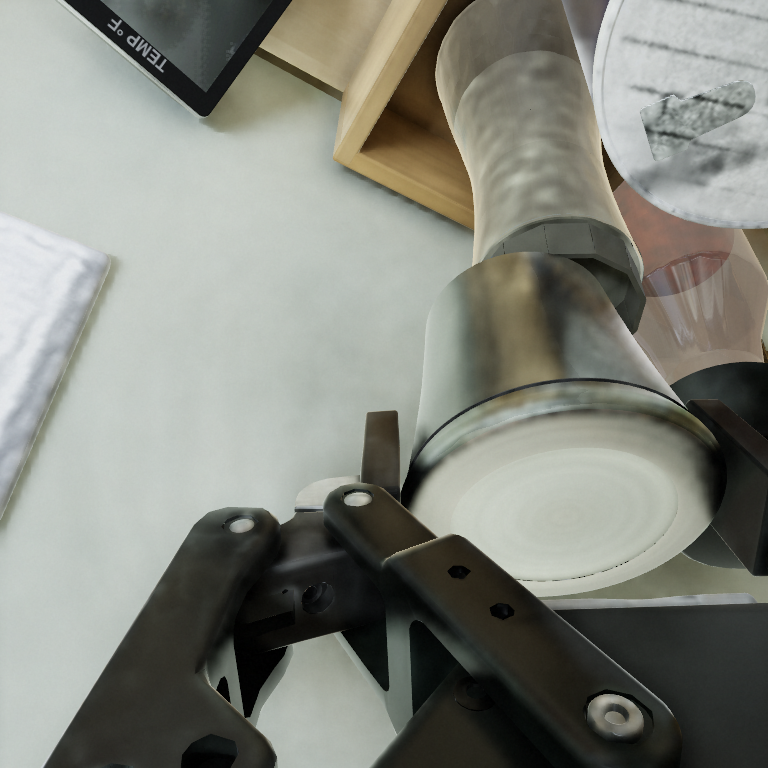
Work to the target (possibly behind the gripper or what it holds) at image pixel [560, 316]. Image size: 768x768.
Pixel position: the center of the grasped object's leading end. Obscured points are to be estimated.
(516,328)
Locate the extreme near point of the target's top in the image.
(553,253)
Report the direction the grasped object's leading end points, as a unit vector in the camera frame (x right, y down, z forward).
[-0.02, -0.69, 0.72]
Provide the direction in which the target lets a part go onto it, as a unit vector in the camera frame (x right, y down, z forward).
[0.04, -0.76, 0.65]
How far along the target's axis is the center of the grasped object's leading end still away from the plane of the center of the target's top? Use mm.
5 mm
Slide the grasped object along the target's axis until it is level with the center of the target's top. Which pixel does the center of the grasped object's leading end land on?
(514,313)
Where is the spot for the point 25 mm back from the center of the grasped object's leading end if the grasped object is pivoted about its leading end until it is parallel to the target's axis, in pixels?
(524,401)
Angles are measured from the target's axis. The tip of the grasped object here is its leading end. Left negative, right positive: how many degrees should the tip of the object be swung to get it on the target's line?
5°
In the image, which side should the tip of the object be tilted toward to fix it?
Right
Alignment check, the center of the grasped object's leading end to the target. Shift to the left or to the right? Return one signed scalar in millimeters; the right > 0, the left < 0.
12
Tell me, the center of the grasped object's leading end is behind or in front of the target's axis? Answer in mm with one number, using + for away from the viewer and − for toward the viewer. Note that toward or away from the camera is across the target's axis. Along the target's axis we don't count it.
-4
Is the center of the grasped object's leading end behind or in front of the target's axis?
In front
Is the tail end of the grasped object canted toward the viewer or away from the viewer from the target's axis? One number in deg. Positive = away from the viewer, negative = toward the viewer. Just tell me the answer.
-5
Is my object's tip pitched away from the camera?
Yes.
